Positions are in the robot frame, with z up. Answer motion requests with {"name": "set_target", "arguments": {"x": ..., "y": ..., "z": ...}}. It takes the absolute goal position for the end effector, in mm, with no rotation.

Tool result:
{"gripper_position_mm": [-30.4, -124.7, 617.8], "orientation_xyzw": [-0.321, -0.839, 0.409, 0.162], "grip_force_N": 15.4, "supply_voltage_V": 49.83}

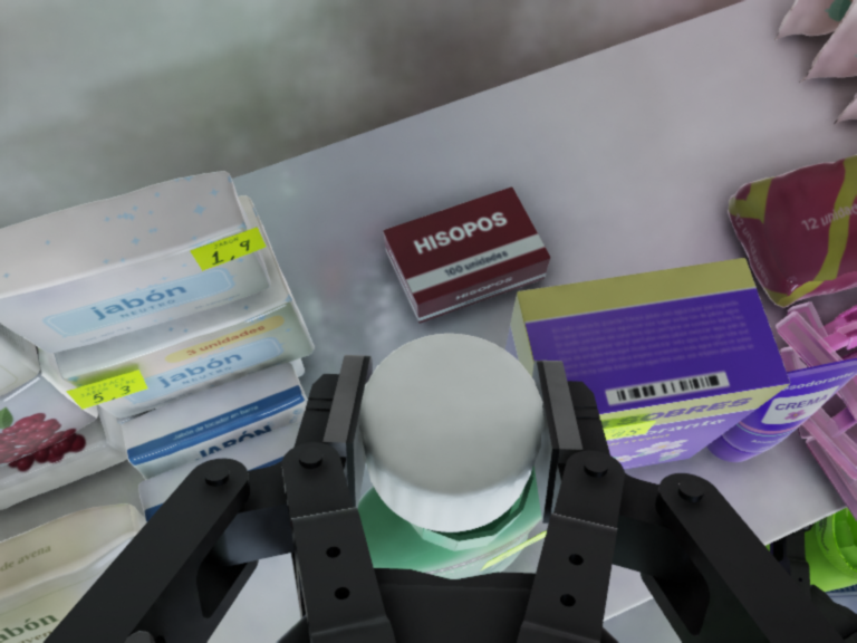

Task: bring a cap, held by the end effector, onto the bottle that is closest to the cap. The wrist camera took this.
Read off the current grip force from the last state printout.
15.4 N
